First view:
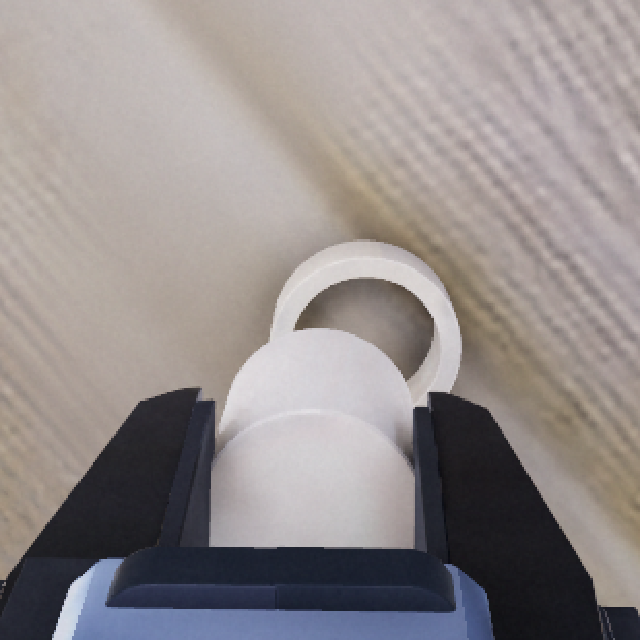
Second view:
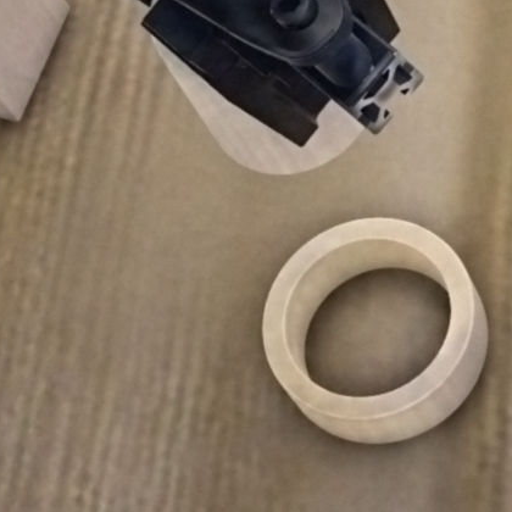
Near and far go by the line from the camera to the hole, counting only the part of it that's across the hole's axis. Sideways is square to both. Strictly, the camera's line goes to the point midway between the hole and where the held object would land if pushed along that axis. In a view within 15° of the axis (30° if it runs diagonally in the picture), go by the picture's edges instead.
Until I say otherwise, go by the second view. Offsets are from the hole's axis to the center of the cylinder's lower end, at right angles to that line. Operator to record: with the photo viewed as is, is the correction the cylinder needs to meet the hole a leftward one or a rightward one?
Leftward
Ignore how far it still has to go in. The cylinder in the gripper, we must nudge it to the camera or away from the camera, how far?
To the camera, 12.1 mm.
